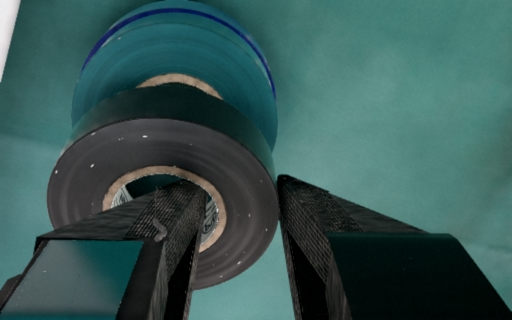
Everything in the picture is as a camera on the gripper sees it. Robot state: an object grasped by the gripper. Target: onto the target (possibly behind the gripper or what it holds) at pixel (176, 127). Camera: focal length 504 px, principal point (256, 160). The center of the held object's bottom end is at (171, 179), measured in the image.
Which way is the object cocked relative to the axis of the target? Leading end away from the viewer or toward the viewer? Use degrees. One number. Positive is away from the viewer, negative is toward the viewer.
-9
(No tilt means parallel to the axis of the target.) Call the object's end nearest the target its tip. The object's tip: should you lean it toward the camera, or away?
away
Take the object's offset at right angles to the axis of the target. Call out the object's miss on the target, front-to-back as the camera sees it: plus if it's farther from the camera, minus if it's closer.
+14.2 mm
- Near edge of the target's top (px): (195, 24)
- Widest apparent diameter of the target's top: 209 px
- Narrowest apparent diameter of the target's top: 190 px
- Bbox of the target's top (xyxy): [70, 22, 278, 214]
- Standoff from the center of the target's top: 1.12 cm
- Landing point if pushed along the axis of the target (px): (173, 164)
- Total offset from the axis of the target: 1.43 cm
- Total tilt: 9°
